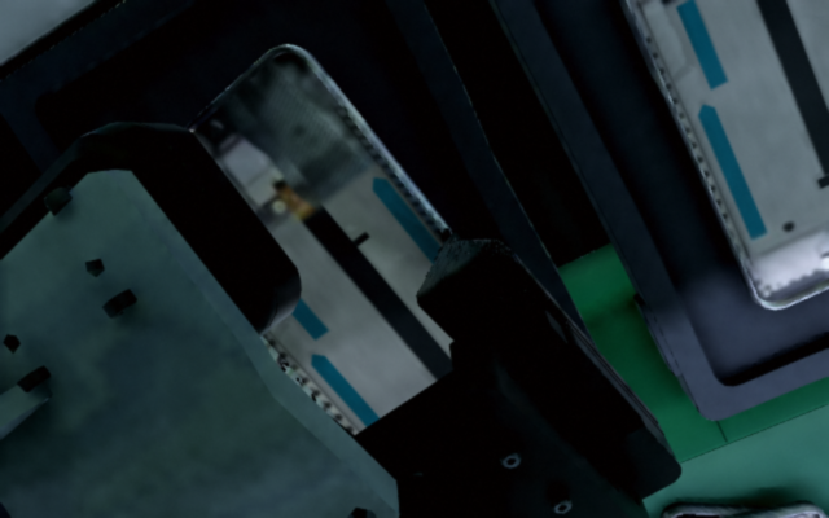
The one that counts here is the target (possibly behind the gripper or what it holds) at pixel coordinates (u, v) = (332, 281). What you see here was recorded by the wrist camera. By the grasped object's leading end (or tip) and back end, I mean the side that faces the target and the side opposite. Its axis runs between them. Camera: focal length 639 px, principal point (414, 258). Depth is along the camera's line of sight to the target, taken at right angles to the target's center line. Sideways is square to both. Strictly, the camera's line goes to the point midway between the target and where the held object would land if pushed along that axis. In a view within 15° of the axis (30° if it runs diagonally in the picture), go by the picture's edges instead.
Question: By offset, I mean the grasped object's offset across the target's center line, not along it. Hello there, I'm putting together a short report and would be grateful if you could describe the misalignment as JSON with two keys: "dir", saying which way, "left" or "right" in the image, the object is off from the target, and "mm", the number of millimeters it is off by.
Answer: {"dir": "right", "mm": 19}

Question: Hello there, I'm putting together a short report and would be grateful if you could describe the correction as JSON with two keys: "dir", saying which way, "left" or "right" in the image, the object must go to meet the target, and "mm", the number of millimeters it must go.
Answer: {"dir": "left", "mm": 19}

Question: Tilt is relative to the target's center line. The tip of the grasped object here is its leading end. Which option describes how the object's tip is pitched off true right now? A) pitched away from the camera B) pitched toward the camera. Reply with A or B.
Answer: B

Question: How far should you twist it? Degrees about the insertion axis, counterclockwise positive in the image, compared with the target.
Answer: -10

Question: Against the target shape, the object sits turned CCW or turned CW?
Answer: CCW

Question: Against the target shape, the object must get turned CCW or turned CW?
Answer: CW

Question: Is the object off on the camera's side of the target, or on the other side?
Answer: the camera's side
